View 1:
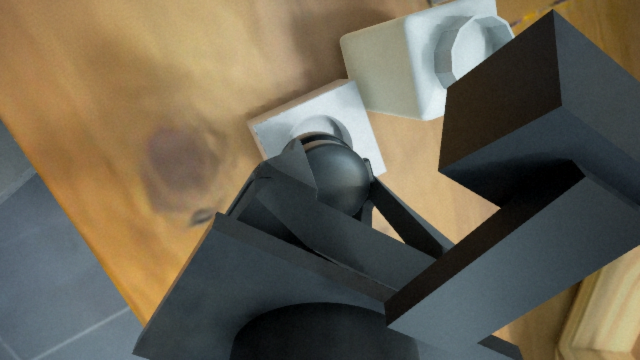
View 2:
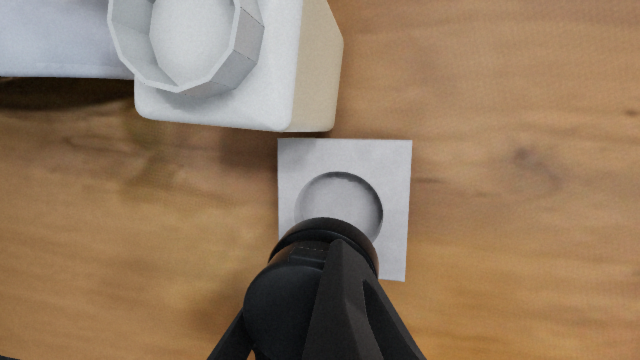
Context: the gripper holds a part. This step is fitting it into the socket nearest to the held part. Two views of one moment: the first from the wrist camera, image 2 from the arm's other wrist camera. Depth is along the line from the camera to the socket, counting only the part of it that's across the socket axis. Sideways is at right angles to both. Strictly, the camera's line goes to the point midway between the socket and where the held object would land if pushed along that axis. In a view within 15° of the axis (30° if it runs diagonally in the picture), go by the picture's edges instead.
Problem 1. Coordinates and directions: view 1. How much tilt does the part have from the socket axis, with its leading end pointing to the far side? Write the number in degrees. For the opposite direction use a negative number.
2.9
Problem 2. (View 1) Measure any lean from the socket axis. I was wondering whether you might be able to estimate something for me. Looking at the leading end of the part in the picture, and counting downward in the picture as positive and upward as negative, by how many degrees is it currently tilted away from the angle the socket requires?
-6.1°
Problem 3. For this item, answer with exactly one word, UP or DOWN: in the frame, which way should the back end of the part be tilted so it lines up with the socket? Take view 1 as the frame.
UP
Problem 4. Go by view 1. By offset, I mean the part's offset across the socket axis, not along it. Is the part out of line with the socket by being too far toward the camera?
Yes
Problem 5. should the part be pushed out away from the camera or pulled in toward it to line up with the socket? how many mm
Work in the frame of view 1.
pushed out away from the camera, 7.8 mm
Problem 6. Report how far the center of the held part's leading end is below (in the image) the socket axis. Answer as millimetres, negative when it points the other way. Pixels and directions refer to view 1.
11.1
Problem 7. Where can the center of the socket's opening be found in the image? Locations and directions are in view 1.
(320, 150)
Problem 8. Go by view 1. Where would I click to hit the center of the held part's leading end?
(315, 169)
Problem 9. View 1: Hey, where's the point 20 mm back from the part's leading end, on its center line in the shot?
(323, 179)
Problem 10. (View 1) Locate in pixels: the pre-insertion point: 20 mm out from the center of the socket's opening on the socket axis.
(330, 155)
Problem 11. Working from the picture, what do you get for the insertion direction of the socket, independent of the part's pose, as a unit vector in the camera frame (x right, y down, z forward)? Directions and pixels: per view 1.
[-0.32, -0.23, 0.92]
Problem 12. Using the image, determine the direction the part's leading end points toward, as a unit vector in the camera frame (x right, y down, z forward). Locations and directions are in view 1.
[-0.22, -0.30, 0.93]
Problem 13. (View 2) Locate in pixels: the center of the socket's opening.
(337, 215)
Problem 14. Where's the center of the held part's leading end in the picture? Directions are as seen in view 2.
(326, 264)
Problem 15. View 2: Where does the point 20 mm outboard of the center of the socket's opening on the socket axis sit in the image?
(330, 227)
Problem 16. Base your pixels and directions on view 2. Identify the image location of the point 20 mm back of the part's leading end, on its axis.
(316, 293)
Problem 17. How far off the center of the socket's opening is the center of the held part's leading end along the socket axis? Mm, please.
29.5 mm
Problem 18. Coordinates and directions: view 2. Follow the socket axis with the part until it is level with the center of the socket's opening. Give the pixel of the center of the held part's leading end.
(336, 240)
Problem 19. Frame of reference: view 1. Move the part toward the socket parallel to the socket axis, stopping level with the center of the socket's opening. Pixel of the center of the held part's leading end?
(301, 159)
